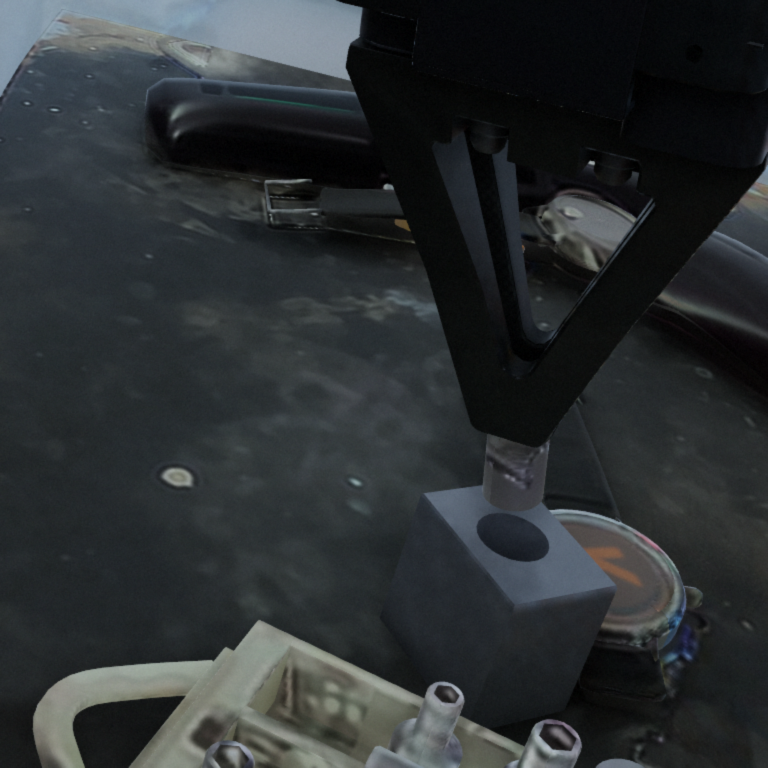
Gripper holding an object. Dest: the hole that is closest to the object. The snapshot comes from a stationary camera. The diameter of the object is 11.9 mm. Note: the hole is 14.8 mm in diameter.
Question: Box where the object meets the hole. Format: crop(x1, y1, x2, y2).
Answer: crop(400, 420, 600, 620)
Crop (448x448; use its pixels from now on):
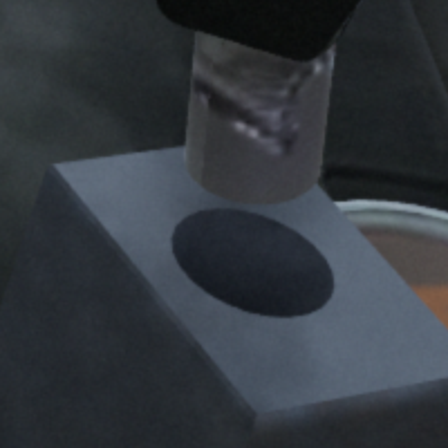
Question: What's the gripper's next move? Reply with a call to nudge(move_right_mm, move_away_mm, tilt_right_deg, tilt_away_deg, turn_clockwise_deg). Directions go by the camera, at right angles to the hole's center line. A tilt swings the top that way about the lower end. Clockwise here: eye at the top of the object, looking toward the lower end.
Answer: nudge(2.9, -5.4, 12, 0, 0)
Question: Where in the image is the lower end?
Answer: (251, 170)
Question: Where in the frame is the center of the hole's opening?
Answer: (252, 261)
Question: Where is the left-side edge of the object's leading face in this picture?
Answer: (185, 157)
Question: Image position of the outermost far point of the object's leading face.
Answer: (264, 136)
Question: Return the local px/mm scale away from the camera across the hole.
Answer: 6.5
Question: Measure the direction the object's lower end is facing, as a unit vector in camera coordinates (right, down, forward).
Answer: [-0.05, 0.88, 0.47]
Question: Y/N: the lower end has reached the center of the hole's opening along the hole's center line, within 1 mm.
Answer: No
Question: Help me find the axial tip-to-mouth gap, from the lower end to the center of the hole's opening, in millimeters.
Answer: 5
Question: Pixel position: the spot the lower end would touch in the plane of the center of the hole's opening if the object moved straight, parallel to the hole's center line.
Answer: (233, 217)
